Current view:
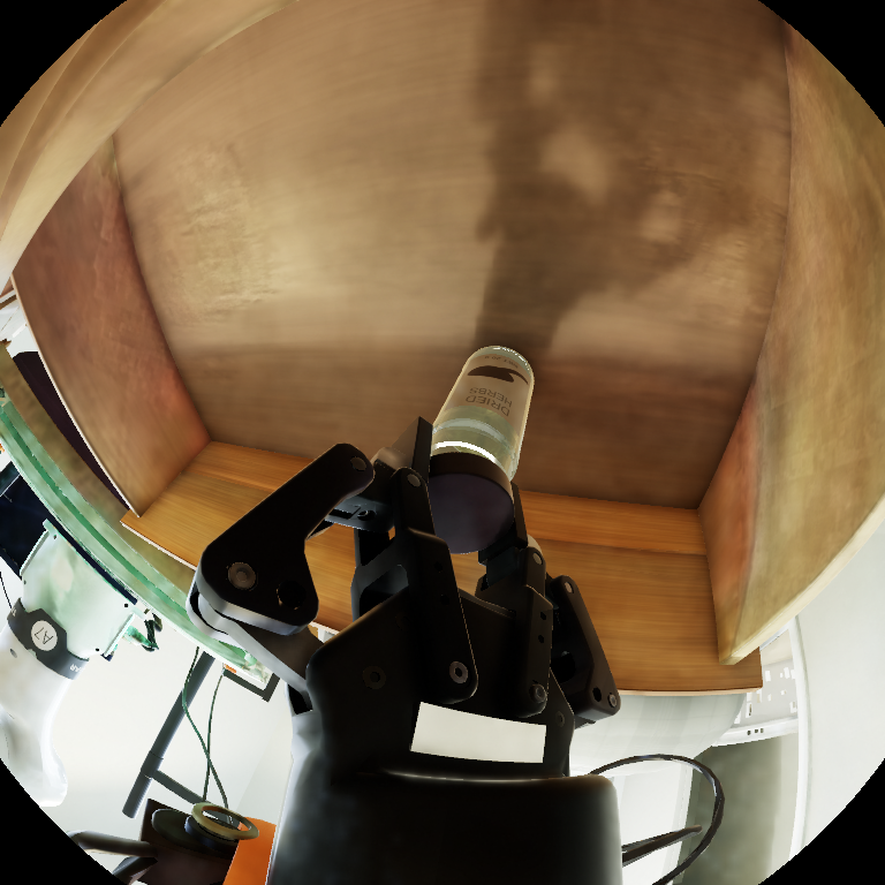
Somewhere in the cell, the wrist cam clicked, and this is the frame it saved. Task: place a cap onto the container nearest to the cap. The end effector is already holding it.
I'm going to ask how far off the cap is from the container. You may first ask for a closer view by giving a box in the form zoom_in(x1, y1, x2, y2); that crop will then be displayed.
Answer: zoom_in(340, 410, 530, 600)
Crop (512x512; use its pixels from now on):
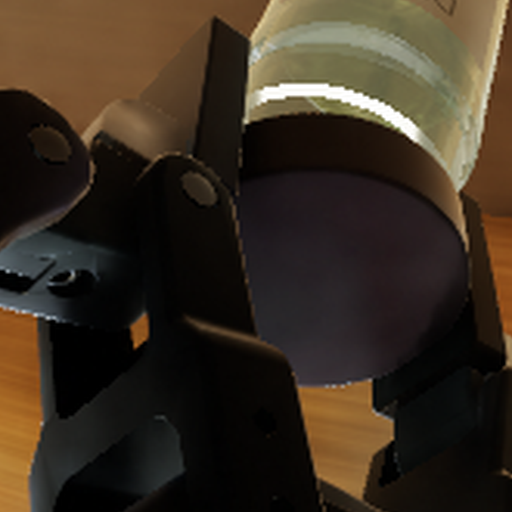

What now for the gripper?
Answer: Swing the cap's rear end 13.6° left and 9.1° away from the camera, pivoting on its leading end. Shift the cap 1.5 mm towards the camera. Then guide it straight on.

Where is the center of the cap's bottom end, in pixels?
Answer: x=312, y=232

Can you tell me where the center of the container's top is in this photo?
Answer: x=328, y=184

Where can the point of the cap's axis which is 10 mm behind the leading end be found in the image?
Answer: x=313, y=280

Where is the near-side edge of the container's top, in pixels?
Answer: x=361, y=94

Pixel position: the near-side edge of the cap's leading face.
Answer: x=349, y=113

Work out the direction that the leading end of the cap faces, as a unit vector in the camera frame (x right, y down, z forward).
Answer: [0.03, -0.57, 0.82]

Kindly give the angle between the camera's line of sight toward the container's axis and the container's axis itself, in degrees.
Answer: 47.1

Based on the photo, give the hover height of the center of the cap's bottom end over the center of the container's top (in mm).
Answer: 8.7

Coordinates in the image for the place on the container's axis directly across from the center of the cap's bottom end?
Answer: x=313, y=225

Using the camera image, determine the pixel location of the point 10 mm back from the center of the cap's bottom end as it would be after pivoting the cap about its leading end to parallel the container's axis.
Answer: x=294, y=283

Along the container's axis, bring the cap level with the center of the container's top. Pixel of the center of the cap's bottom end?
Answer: x=327, y=191
